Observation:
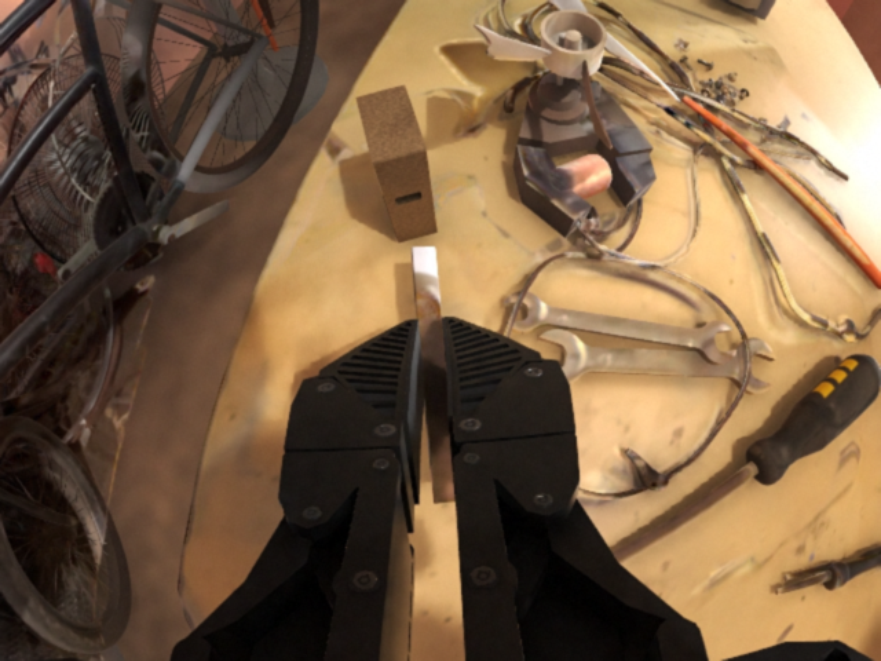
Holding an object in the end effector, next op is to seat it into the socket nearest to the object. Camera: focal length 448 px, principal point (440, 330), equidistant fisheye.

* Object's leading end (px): (423, 248)
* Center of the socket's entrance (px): (408, 198)
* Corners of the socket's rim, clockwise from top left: (394, 198), (421, 191), (422, 198), (396, 205)
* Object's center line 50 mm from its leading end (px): (434, 375)
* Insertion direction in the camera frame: [-0.26, -0.93, 0.25]
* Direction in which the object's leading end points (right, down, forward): [-0.09, -0.97, 0.24]
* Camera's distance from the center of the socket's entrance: 18.1 cm
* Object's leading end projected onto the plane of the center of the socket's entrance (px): (410, 206)
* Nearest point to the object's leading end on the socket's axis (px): (421, 242)
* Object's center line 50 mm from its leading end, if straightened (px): (457, 370)

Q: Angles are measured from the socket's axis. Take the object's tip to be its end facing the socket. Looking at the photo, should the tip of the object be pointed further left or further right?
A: It should be pointed further left.

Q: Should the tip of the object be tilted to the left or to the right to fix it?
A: The tip should be tilted to the left.

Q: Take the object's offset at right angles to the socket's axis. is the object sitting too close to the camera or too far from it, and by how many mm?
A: too far from the camera, 6.3 mm

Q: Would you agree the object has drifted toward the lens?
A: No

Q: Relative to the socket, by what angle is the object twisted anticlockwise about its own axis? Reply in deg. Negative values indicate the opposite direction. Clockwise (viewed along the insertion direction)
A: -10
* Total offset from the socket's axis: 6.3 mm
